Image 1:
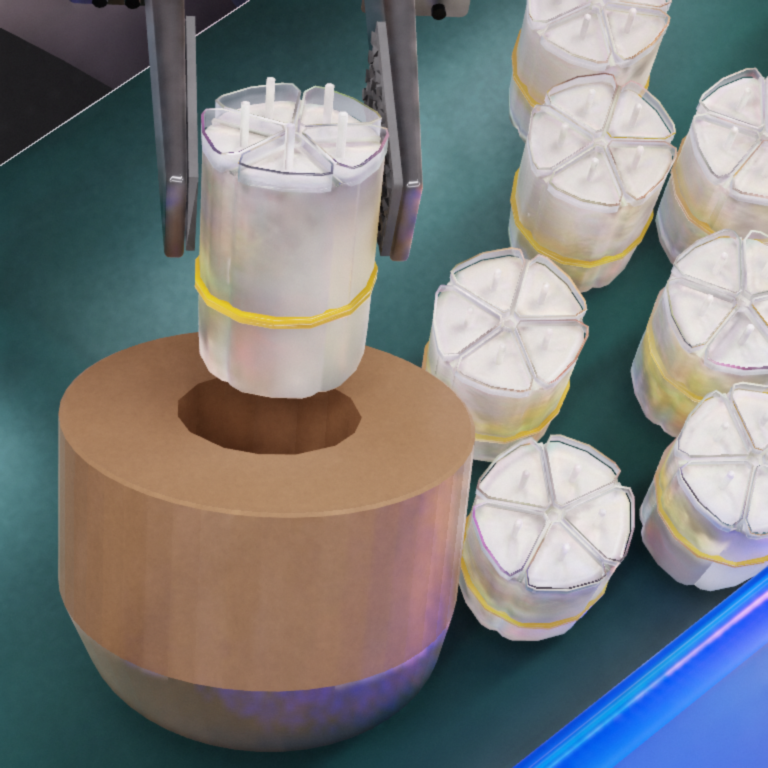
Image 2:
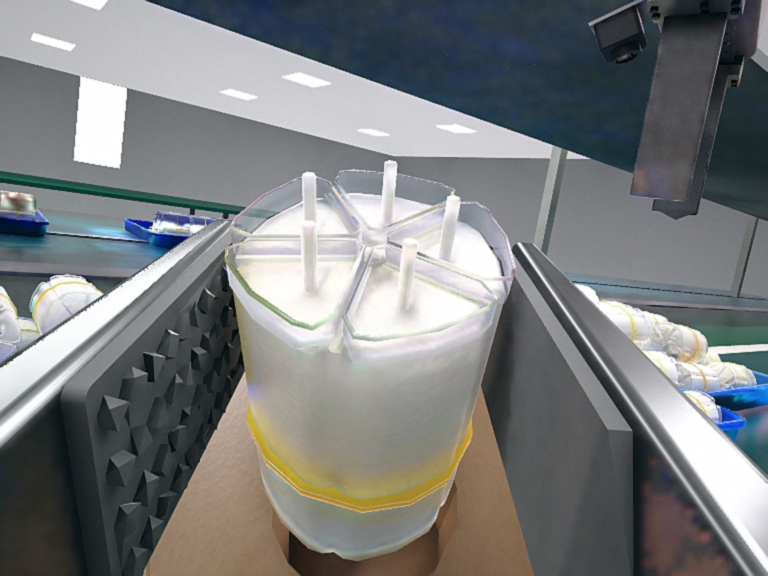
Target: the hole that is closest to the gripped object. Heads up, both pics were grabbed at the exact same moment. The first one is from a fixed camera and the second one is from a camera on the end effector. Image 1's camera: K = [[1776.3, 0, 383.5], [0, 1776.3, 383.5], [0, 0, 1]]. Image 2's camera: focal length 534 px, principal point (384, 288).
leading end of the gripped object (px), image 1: (280, 353)
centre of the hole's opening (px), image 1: (269, 411)
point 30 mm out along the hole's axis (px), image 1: (276, 294)
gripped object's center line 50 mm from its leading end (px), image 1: (292, 164)
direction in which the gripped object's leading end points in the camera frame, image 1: [-0.09, 0.80, 0.59]
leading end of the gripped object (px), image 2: (358, 469)
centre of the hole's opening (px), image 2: (365, 495)
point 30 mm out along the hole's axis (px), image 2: (367, 443)
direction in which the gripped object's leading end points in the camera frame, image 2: [-0.07, 0.77, 0.64]
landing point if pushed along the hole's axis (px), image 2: (357, 494)
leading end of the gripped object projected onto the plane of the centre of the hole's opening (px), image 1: (276, 412)

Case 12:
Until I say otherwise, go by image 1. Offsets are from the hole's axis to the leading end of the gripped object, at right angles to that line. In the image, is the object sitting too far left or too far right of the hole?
Right

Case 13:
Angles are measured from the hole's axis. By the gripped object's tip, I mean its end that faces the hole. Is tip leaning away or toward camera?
away

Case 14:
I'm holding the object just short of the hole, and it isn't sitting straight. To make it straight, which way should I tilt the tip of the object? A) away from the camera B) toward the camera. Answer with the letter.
B
